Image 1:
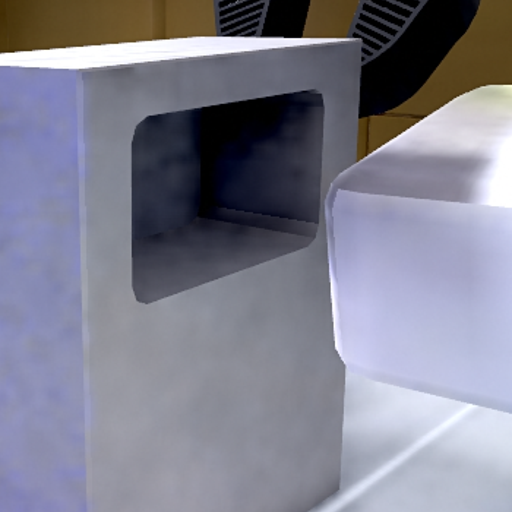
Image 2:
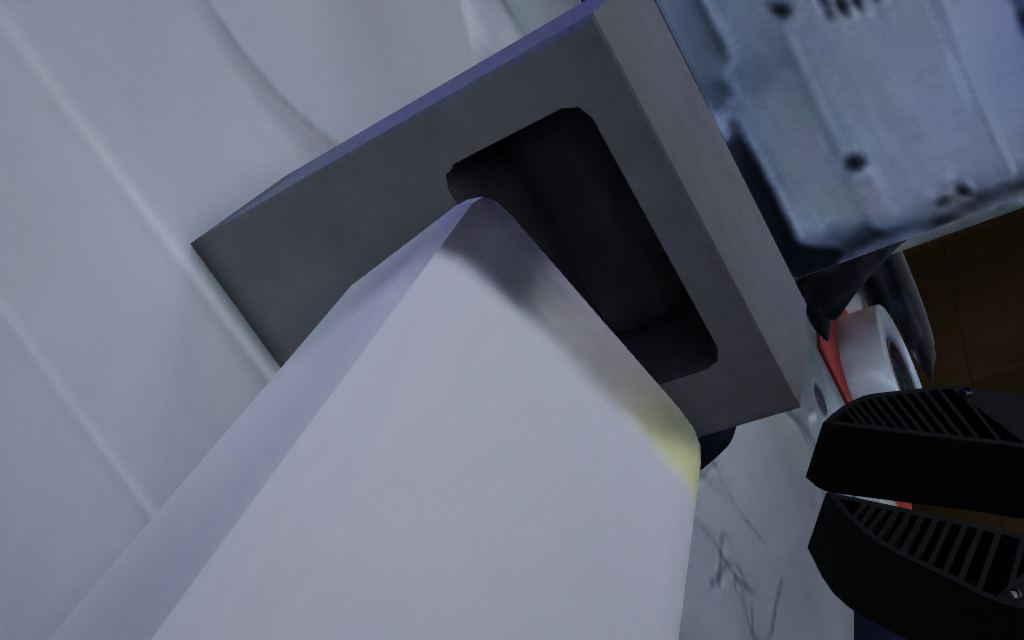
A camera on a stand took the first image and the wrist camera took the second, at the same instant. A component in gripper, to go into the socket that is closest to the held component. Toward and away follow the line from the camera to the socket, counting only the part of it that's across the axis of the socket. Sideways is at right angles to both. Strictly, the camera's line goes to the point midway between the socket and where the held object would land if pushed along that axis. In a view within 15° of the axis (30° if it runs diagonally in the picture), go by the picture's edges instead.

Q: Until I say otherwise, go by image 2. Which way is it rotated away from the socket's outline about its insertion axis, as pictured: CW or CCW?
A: CCW

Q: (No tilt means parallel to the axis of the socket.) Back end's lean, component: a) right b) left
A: a

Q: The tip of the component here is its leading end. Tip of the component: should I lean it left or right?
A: Right.

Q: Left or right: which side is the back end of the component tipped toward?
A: Right
